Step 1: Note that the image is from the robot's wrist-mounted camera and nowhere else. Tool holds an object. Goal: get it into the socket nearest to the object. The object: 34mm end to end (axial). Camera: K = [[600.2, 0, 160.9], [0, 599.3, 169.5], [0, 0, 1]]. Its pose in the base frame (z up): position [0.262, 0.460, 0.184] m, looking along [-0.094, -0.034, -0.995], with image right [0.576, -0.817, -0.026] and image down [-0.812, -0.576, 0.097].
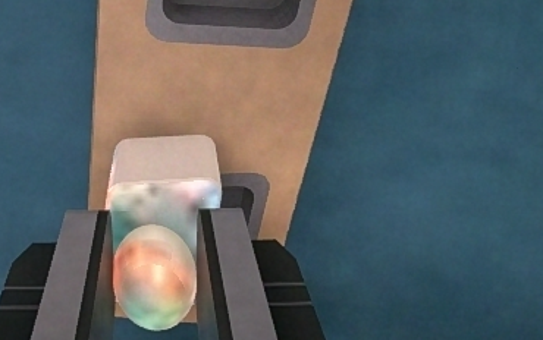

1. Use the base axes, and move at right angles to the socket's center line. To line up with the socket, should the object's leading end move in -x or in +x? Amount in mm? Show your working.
Move right ≈ 7.2 mm, along [0.59, -0.80, -0.01]
Move away from the camera ≈ 16.3 mm, along [-0.72, -0.52, -0.46]
x: 7.2 × 0.59 + 16.3 × -0.72 = -7.5 mm
Answer: 7.5 mm -x

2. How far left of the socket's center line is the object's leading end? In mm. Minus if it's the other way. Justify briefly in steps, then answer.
Leading end at (156, 191), socket at (190, 240)
Gap along the axis ≈ 3.5 mm
Pushed straight in, it lands at (156, 181)
Its miss has a component of 32.8 px left
Scale that way ≈ 4.53 px/mm
Offset = 32.8 / 4.53 = 7.2 mm
Answer: 7.2

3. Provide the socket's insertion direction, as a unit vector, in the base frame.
[0.37, 0.28, -0.89]

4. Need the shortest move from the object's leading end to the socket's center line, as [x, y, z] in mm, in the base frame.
[-7.4, -14.4, -7.6]

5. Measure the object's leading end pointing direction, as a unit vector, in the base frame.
[0.31, 0.24, -0.92]

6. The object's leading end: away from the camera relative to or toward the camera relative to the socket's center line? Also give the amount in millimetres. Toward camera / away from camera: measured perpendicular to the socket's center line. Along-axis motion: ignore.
16.3 mm toward

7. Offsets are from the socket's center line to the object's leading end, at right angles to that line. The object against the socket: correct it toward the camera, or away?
away

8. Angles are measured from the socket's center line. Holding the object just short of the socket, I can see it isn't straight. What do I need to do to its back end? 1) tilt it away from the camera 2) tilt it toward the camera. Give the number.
1

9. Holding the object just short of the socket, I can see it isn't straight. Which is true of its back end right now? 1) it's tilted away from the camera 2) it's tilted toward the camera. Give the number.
2

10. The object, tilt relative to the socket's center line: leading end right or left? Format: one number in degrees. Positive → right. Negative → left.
0
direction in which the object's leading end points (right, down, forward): [0.01, -0.48, 0.88]
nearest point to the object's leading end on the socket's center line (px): (191, 250)
